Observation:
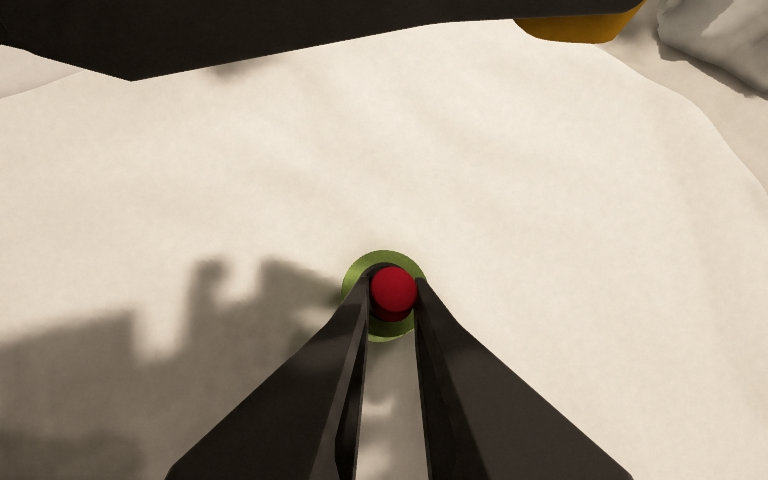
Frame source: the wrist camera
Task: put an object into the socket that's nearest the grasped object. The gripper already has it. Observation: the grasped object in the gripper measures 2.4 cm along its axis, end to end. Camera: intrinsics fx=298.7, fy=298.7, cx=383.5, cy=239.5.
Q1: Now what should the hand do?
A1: Tilt the object's tail end 2.3 degrees right and 4.4 degrees up in the image, pivoting on its bottom. Move the object 0.002 m left and 0.004 m up in the image. Then slide it straight in.

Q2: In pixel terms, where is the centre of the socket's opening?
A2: (386, 291)

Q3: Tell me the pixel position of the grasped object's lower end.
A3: (391, 298)

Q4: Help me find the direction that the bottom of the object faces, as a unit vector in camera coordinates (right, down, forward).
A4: [-0.08, 0.30, 0.95]

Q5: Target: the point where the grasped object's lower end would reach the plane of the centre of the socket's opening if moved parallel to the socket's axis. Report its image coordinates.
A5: (390, 300)

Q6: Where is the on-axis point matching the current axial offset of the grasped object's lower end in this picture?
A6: (387, 289)
